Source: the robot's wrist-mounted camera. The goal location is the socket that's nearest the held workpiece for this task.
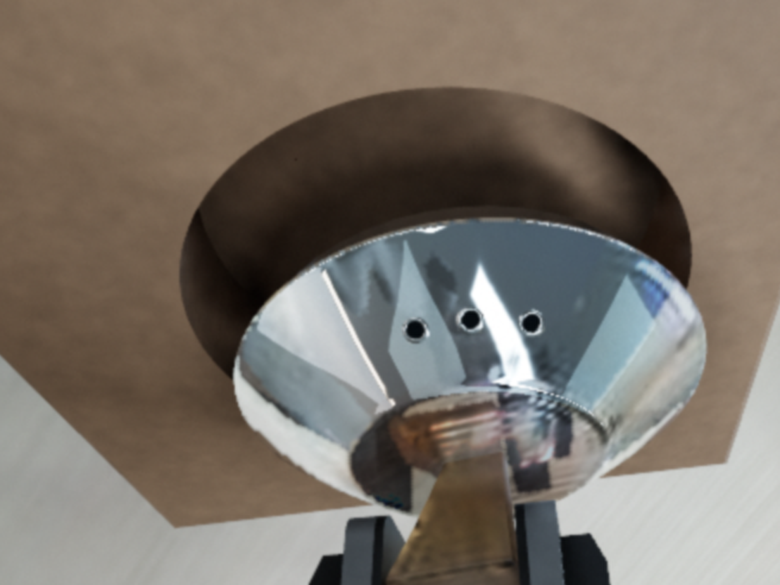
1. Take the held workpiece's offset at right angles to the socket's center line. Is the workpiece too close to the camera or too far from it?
Too far
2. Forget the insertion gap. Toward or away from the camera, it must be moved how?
Toward the camera
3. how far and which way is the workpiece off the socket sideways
4.2 mm right
